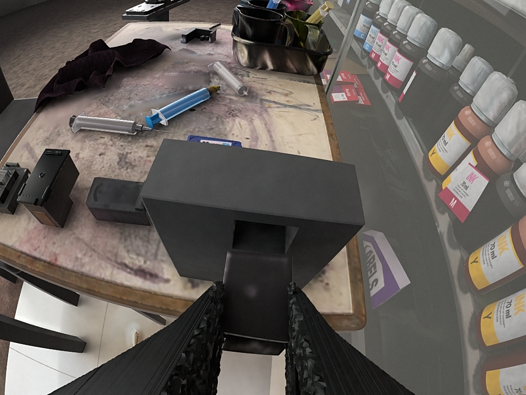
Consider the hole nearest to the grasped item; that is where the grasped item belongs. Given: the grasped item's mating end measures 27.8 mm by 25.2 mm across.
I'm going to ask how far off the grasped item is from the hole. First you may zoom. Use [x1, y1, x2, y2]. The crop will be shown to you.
[160, 155, 400, 395]
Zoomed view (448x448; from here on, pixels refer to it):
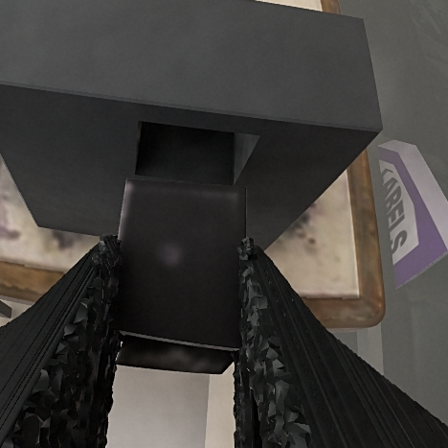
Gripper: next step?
Turn the grasped item 8 degrees clockwise, as seen from its tail end. Shift the grasped item 2 mm nearer to the camera. Then slide it straight in.
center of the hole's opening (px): (191, 157)
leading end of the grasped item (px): (187, 204)
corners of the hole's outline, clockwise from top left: (138, 120), (260, 135), (233, 186), (134, 174)
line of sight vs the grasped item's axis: 71 degrees
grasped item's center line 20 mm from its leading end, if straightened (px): (180, 289)
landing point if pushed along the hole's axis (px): (190, 161)
